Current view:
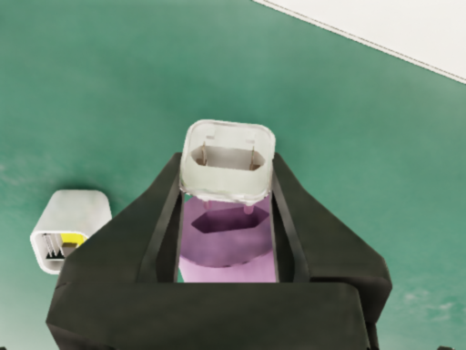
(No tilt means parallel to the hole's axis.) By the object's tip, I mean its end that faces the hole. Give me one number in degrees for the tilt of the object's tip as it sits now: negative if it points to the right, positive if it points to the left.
+6°
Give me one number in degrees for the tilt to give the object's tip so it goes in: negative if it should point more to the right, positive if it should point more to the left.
-6°
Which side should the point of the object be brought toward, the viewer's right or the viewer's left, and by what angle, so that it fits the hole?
The viewer's right, 6°
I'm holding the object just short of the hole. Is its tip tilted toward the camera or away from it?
Away from the camera.
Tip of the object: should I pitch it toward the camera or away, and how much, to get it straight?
Toward, 24°
